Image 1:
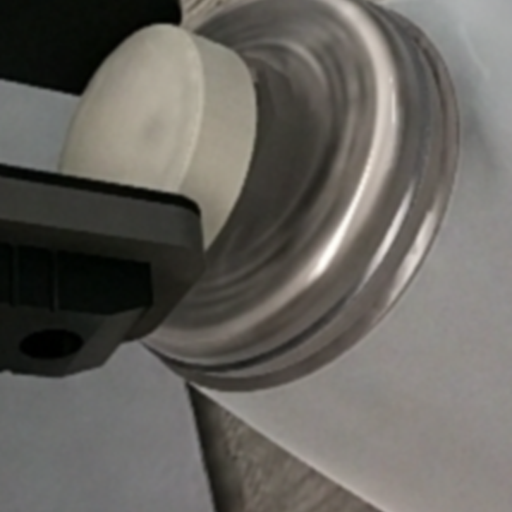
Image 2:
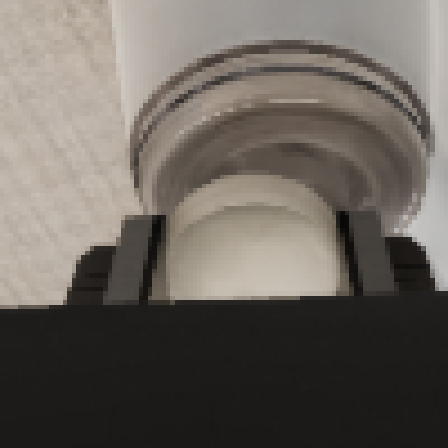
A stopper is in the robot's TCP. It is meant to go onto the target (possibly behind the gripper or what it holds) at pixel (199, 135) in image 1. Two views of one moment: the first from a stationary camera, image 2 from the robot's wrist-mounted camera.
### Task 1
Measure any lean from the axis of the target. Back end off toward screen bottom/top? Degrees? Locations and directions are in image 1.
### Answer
Toward screen bottom, 9°

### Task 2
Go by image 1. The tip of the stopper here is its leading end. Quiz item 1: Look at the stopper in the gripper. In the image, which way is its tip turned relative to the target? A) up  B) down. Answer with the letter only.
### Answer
A

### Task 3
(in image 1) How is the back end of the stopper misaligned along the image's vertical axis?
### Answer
Tilted down

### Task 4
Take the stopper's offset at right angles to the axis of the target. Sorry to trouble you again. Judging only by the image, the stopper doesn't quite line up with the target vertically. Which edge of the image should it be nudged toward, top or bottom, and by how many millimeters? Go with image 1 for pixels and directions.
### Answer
Top, 4.1 mm

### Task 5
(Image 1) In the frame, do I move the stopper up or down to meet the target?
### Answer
up

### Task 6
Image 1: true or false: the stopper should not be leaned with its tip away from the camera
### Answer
false

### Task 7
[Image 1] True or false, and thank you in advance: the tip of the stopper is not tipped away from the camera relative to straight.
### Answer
True

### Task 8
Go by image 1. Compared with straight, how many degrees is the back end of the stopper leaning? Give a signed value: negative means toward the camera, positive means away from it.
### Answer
+8°

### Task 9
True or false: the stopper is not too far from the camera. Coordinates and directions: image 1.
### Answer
True

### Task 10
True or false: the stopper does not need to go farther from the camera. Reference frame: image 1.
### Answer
False
